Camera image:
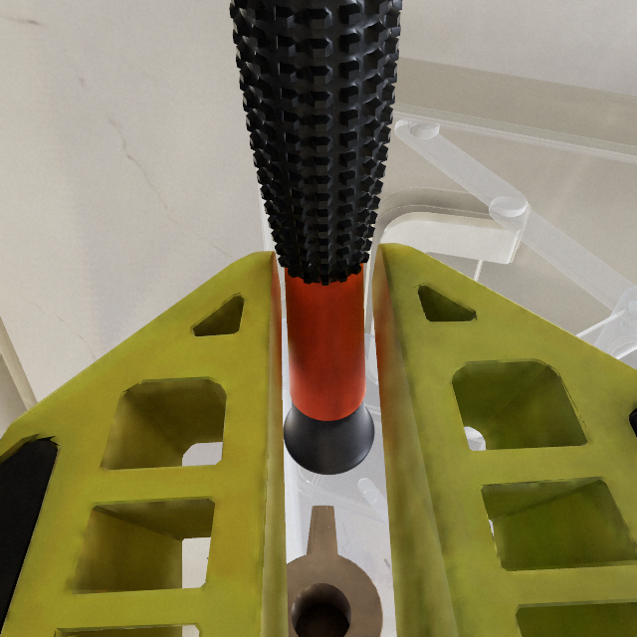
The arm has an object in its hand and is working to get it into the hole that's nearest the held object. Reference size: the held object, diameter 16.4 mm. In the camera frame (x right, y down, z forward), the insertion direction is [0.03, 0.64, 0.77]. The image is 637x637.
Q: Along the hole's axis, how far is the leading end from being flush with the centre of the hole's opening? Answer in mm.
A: Hard to tell from nearly end-on: roughly 112 to 136 mm. A look from the side would settle it.
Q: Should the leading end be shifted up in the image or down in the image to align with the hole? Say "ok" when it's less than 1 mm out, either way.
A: Up
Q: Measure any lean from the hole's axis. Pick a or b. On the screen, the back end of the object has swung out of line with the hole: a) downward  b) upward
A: a
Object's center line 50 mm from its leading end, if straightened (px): x=323, y=225
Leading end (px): x=328, y=434
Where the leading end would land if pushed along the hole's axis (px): x=333, y=620
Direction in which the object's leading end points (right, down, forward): [0.03, 0.60, 0.80]
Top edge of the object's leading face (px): x=328, y=394
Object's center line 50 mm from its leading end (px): x=323, y=241
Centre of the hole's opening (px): x=321, y=614
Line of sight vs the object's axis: 26.3°
